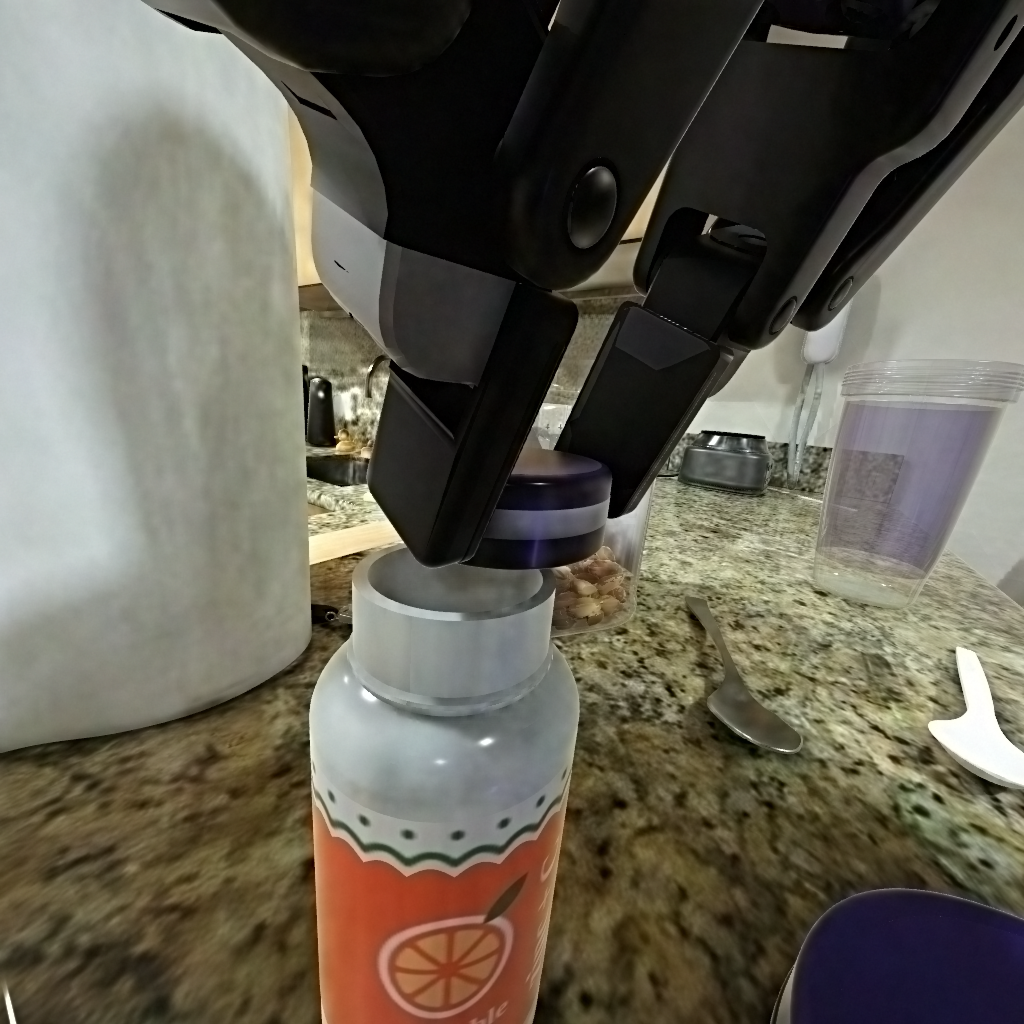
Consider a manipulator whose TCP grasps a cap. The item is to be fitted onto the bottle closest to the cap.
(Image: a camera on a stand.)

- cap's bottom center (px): [501, 530]
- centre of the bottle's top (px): [457, 570]
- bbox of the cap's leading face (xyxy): [398, 504, 603, 571]
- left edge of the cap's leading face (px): [399, 524]
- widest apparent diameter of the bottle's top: 203 px
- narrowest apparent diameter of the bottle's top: 81 px
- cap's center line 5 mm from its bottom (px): [503, 506]
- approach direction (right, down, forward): [-0.08, 0.97, 0.25]
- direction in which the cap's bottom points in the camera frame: [-0.07, 0.96, 0.27]
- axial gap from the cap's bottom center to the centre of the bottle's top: 5.7 mm
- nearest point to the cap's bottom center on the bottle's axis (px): [459, 541]
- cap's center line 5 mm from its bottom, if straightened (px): [503, 505]
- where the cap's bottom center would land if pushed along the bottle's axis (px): [499, 557]
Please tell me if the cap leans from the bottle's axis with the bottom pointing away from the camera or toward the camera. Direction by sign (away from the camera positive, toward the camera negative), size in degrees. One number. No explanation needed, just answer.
+1.4
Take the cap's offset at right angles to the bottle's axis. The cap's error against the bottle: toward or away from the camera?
Away
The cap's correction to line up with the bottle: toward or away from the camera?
Toward
